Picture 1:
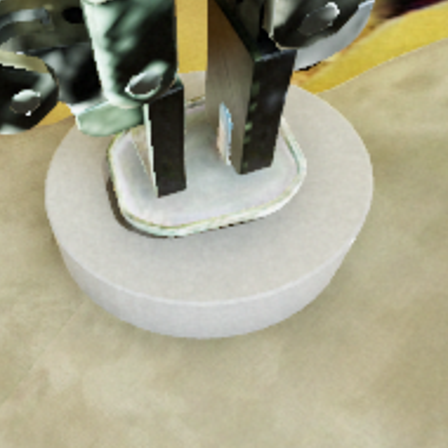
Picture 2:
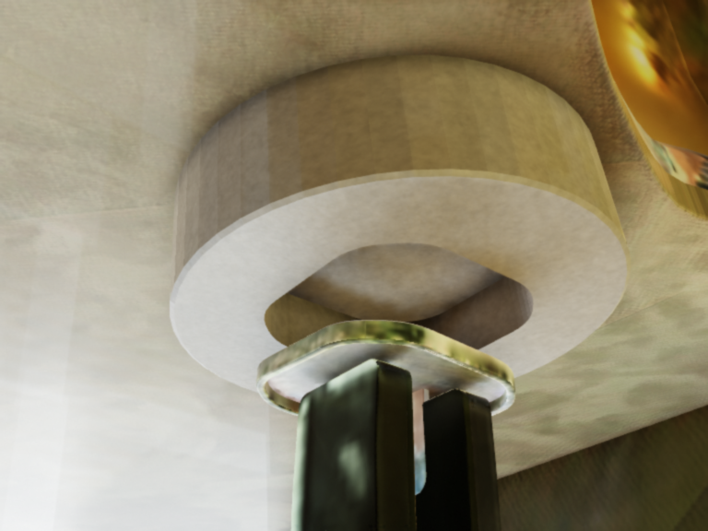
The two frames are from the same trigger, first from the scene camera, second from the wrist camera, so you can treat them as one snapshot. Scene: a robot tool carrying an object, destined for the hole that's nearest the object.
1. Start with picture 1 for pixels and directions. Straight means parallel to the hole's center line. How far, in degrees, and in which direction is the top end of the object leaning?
2° to the left
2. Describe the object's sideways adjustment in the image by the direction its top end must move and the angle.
Right, 2°
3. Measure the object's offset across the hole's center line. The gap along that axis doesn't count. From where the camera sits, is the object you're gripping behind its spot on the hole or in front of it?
In front
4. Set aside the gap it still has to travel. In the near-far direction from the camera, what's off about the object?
It's too near the camera.
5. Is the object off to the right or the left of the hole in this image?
The right
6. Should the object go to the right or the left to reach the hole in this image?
The left
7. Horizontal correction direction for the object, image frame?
left
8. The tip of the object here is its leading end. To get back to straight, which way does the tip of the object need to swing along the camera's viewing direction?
Toward the camera
